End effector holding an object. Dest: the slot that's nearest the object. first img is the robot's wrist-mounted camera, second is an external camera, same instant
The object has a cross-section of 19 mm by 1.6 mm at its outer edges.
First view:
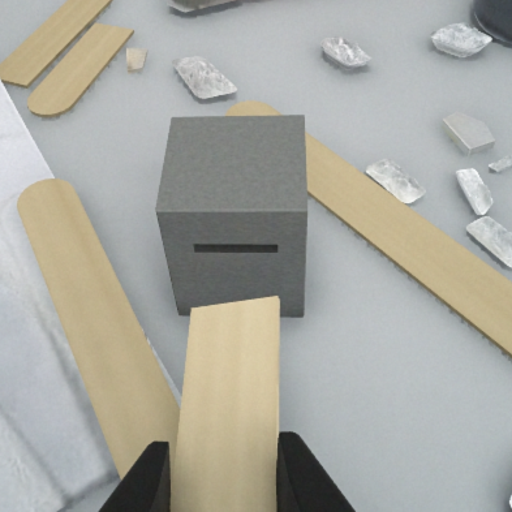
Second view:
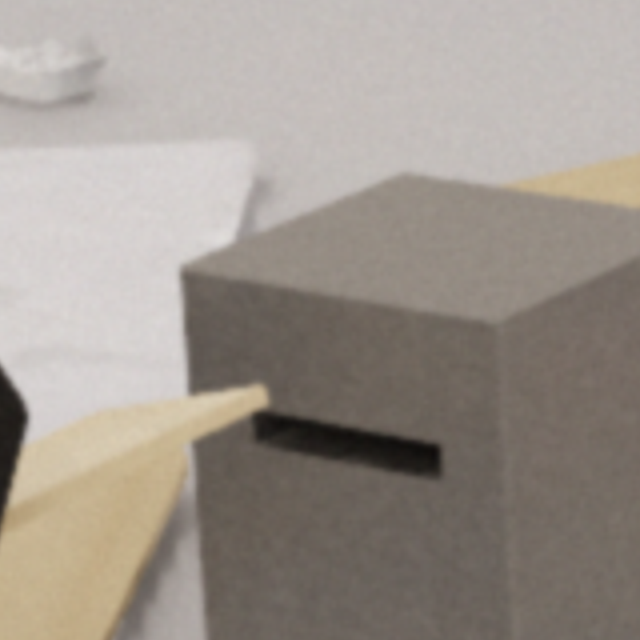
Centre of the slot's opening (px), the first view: (235, 248)
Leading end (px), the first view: (234, 304)
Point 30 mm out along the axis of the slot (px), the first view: (228, 358)
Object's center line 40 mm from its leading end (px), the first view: (223, 506)
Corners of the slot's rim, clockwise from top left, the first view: (193, 244), (277, 244), (278, 252), (194, 252)
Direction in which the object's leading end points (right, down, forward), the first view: [0.06, -0.75, 0.66]
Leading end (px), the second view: (182, 407)
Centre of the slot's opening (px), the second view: (346, 444)
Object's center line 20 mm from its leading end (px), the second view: (24, 483)
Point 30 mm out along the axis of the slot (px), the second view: (125, 549)
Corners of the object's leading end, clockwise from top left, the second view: (98, 410), (263, 385), (269, 403), (104, 428)
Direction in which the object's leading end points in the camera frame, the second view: [0.62, -0.29, 0.73]
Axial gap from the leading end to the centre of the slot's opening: 2.3 cm
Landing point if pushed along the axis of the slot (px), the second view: (353, 330)
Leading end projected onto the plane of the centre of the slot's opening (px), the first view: (239, 219)
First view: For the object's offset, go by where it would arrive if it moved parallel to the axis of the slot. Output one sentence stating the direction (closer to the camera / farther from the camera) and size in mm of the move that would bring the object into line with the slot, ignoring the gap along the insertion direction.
Move it 11 mm farther from the camera.
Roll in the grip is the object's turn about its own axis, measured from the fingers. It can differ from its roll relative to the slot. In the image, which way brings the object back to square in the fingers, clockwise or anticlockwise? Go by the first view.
clockwise
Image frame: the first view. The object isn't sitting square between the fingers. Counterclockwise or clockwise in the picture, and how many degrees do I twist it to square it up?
Clockwise, 20°
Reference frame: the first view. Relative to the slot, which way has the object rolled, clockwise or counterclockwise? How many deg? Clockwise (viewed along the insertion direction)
Counterclockwise, 16°
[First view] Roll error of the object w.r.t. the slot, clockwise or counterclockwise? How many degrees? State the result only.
Counterclockwise, 16°
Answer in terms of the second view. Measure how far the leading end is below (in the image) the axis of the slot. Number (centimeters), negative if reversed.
-0.9
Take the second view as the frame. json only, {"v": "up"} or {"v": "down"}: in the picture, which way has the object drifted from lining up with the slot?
{"v": "up"}
